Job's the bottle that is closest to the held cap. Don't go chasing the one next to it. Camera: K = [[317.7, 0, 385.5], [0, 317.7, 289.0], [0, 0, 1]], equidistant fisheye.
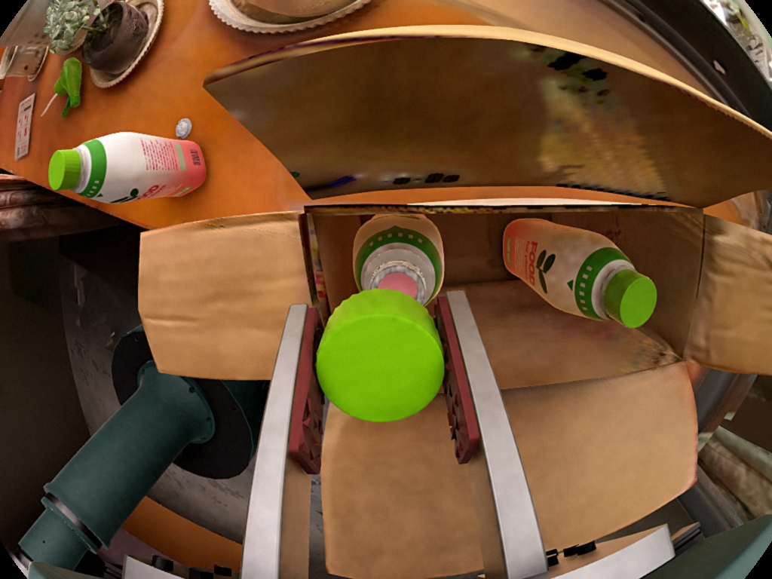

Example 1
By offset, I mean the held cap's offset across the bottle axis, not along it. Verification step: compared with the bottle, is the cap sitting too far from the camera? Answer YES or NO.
NO
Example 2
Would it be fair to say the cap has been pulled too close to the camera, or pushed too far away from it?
pulled
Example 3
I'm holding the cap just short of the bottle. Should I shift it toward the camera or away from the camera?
I should shift it away from the camera.
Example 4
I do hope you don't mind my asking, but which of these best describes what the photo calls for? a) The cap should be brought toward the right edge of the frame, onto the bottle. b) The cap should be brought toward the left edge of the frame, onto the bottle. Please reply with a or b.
a
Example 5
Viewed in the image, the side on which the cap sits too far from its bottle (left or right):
Left
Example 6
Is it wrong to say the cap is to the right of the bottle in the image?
Yes
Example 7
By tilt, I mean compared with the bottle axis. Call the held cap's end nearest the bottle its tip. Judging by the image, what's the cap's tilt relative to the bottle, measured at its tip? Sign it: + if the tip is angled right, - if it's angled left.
-3°
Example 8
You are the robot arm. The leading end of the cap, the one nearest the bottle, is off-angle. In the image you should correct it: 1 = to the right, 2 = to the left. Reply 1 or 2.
1
